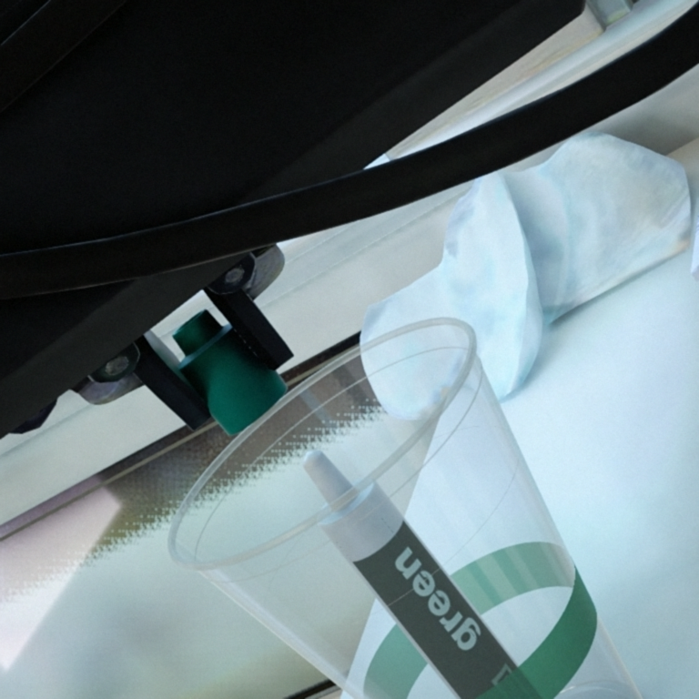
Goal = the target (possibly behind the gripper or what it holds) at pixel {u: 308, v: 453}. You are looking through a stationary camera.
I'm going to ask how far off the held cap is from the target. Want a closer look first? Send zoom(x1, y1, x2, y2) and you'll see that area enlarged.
zoom(90, 250, 370, 530)
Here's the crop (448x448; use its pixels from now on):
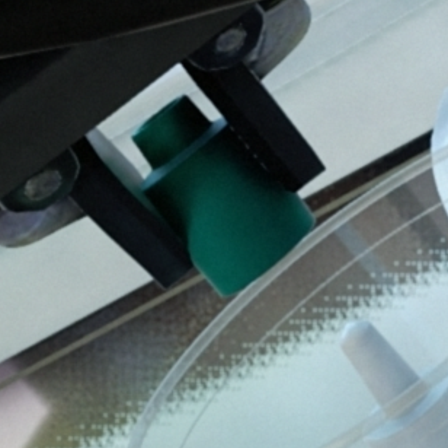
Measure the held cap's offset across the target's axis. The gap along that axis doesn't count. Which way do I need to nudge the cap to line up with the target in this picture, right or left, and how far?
Right, 3.1 mm
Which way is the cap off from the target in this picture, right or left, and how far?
Left, 3.1 mm
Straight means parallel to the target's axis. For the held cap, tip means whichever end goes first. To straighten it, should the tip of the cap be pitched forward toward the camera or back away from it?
The tip should be pitched back away from the camera.
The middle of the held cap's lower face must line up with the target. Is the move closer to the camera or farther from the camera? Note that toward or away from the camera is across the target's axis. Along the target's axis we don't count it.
farther
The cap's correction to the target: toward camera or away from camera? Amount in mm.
Away from camera, 4.7 mm.
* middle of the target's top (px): (348, 326)
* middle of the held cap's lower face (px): (270, 259)
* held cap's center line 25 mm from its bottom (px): (167, 126)
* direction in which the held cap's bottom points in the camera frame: [0.60, 0.79, 0.15]
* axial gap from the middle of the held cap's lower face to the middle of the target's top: 1.72 cm
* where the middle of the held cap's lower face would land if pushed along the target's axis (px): (338, 346)
